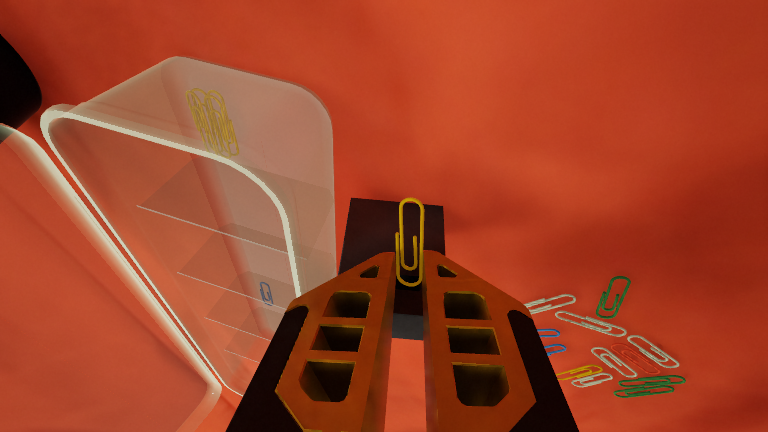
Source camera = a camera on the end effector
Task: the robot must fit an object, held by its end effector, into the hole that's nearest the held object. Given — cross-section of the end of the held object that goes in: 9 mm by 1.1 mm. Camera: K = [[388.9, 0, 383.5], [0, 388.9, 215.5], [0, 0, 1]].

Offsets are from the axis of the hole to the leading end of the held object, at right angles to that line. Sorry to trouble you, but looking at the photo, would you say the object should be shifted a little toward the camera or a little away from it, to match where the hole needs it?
away
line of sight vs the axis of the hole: 32 degrees
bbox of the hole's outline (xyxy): [383, 273, 421, 291]
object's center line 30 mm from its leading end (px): (408, 211)
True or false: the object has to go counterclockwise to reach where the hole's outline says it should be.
True.
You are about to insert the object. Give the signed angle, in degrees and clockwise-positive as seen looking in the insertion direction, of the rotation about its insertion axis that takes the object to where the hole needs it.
-11°
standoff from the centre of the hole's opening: 11.5 mm
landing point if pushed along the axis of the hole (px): (405, 302)
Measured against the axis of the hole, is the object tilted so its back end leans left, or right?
left
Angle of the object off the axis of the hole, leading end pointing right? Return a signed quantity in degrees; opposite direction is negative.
9
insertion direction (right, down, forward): [-0.06, 0.65, 0.75]
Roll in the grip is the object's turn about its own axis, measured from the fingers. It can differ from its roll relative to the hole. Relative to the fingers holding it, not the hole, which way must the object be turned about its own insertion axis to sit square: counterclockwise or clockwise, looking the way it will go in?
Counterclockwise
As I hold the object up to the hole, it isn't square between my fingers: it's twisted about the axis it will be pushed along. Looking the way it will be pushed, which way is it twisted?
Clockwise
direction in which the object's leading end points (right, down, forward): [0.04, 0.84, 0.54]
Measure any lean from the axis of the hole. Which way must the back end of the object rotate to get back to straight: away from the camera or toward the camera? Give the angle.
Toward the camera, 15°
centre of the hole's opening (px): (402, 282)
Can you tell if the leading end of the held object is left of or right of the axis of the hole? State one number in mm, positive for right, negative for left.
2.5
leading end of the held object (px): (409, 285)
